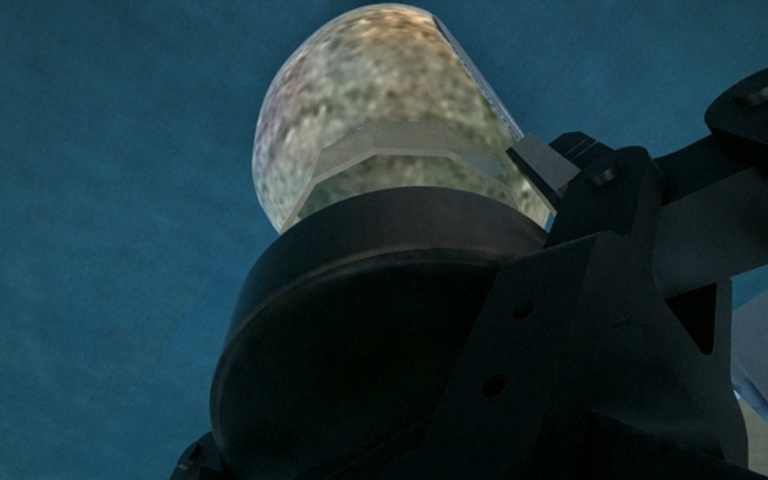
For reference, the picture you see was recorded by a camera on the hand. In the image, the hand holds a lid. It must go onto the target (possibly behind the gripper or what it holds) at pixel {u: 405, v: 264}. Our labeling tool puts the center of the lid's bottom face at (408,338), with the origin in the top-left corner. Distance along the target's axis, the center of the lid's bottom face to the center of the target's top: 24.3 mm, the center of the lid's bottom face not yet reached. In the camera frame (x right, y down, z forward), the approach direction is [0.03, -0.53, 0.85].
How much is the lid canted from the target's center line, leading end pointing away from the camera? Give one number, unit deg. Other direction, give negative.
1

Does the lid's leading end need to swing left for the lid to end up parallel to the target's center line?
No

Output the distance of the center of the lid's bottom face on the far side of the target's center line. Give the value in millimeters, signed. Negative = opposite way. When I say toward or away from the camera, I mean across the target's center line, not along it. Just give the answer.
0.2

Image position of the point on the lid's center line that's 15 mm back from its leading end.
(417,400)

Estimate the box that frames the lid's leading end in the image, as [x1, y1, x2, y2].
[233, 182, 576, 447]

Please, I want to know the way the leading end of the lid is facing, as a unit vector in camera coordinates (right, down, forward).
[-0.06, -0.51, 0.85]

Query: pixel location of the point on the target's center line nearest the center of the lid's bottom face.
(406,337)

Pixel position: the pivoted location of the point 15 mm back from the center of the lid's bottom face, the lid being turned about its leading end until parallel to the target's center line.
(409,401)

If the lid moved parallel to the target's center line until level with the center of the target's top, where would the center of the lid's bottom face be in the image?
(406,265)

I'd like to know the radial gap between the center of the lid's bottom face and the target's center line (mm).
0.5 mm
